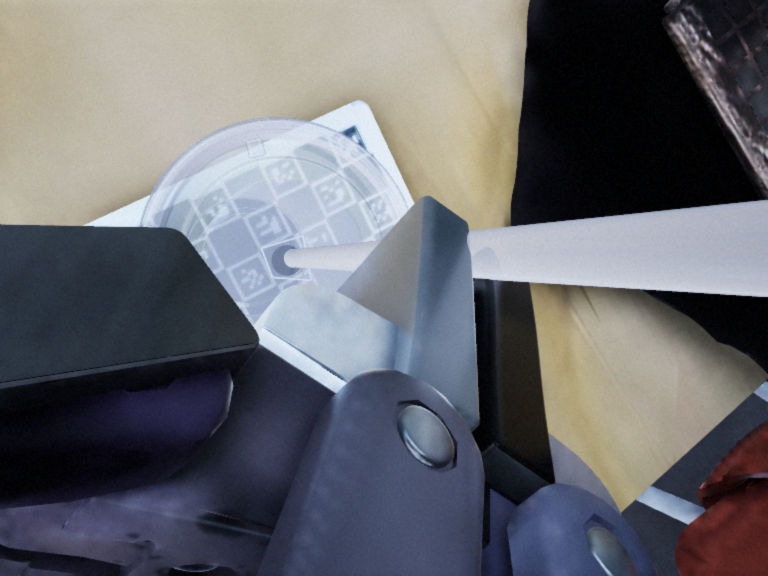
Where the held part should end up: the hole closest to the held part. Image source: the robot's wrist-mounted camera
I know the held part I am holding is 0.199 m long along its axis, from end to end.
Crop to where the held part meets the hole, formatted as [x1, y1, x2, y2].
[260, 210, 360, 310]
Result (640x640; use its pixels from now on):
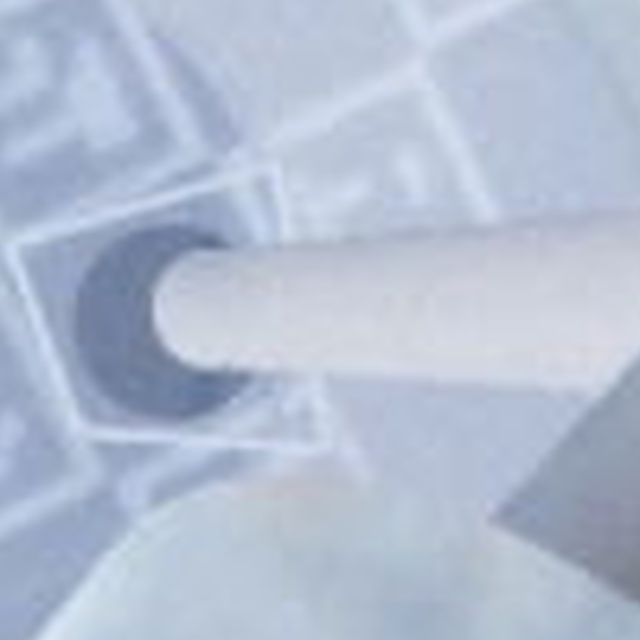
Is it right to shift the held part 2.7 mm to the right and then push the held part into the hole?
Yes. It's already straight, so go ahead.
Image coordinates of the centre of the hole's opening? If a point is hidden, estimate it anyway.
[201, 317]
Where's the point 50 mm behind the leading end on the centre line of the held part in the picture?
[403, 305]
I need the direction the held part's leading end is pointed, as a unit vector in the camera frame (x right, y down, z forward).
[-0.28, -0.04, 0.96]
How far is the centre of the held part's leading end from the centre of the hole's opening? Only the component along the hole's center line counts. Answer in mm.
Can't tell exactly from nearly end-on: roughly 0 to 24 mm. A look from the side would help.
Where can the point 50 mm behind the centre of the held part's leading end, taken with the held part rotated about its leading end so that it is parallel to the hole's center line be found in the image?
[413, 312]
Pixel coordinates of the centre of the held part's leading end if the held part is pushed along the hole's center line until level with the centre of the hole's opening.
[152, 308]
